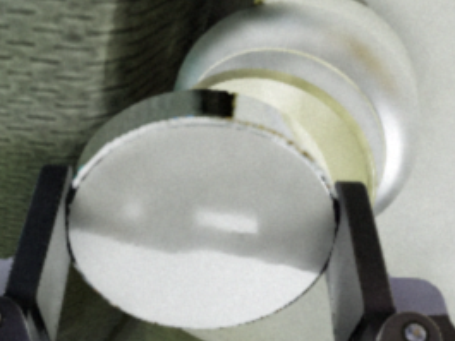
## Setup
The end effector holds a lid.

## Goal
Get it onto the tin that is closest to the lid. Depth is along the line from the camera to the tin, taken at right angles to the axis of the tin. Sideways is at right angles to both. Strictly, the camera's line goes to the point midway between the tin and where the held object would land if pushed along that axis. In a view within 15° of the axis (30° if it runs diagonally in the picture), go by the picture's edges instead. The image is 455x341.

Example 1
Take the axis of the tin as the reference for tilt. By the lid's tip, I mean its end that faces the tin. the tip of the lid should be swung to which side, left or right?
right
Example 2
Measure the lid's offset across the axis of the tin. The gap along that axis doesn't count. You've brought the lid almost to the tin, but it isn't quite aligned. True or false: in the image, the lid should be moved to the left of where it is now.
False
